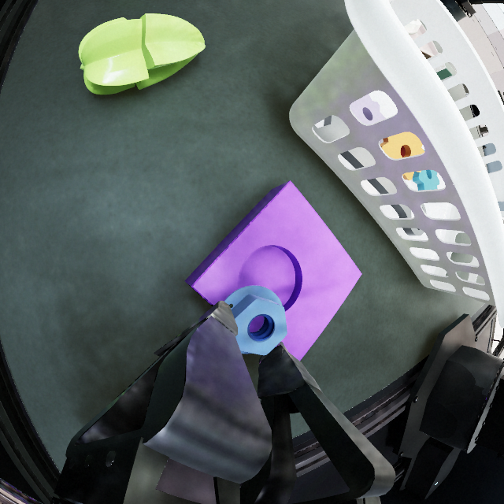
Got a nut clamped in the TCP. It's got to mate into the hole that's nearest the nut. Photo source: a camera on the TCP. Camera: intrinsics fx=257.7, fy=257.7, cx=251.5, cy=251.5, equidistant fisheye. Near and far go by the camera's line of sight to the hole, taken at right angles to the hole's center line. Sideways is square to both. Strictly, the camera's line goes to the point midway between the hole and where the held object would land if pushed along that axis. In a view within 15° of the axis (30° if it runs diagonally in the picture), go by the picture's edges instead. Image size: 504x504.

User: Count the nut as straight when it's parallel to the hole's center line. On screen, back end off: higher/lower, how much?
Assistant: Lower, 3°

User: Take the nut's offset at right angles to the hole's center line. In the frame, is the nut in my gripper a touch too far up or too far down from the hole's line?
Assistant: down

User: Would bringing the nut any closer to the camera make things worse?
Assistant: Yes

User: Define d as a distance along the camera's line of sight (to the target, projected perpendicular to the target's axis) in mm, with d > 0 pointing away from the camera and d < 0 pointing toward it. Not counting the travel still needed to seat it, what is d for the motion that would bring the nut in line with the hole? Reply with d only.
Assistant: 9

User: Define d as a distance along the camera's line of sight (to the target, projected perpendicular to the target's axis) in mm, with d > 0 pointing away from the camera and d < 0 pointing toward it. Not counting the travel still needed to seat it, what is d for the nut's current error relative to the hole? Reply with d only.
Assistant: -9
